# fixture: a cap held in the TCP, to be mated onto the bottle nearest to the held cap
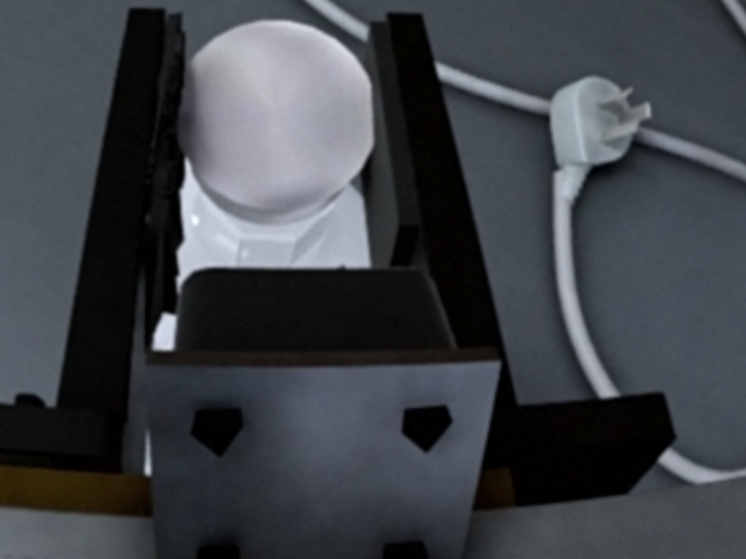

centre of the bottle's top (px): (267, 180)
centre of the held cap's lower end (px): (271, 143)
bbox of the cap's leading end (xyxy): [186, 66, 356, 225]
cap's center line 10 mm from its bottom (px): (274, 125)
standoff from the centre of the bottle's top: 4.8 mm
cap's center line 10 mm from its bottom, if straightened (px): (277, 115)
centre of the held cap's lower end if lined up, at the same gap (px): (269, 168)
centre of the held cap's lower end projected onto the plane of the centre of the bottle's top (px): (269, 156)

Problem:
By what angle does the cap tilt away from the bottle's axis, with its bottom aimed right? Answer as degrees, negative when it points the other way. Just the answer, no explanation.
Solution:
1

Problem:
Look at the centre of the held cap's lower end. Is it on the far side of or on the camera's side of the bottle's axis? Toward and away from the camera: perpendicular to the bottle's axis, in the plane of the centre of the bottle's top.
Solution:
far side

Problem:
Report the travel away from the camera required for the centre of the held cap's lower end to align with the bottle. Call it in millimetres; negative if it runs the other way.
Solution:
-5.2

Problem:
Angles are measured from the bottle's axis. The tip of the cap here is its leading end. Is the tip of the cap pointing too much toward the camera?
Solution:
No

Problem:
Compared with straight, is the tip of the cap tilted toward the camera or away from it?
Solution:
The tip is tilted 11° away from the camera.
